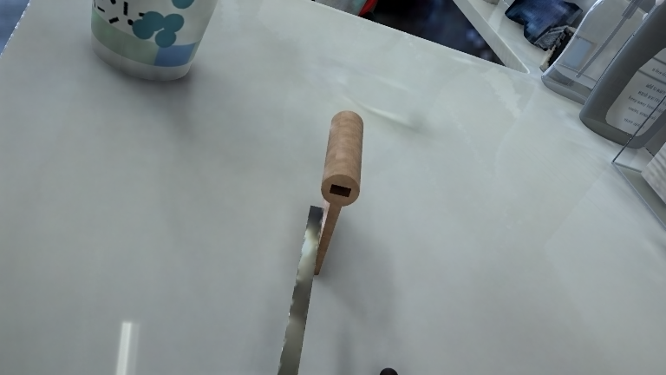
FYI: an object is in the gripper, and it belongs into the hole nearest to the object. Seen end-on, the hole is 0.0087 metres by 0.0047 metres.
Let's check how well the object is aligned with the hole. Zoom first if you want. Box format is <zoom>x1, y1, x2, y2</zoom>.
<zoom>270, 160, 370, 260</zoom>
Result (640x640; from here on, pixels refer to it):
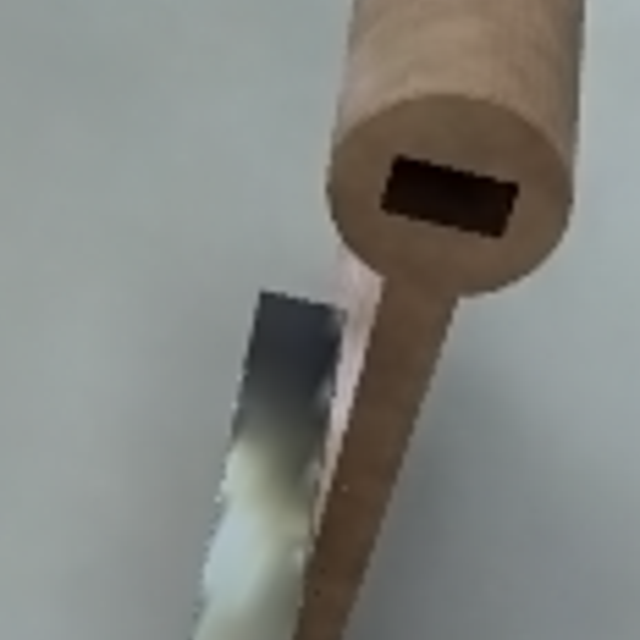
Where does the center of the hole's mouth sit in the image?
(449, 197)
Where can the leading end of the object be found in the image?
(300, 311)
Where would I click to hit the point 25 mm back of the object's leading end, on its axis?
(260, 536)
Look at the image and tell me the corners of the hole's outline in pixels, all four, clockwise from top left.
(394, 154), (520, 184), (503, 240), (378, 210)
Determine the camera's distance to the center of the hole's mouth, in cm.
26.4 cm
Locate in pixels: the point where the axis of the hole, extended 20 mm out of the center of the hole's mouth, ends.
(430, 373)
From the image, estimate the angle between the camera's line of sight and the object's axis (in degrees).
34 degrees
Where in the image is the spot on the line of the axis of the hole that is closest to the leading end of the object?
(441, 273)
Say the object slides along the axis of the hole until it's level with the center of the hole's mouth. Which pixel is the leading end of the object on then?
(312, 235)
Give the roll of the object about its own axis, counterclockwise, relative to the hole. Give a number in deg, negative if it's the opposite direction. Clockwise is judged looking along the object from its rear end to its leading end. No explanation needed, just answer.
1
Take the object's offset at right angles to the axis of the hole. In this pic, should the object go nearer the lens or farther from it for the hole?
Nearer
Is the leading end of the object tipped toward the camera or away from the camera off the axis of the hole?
away
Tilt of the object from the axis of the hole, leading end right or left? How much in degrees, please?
right, 1 degree
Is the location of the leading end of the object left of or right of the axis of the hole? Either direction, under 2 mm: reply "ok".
left
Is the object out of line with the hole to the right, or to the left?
left
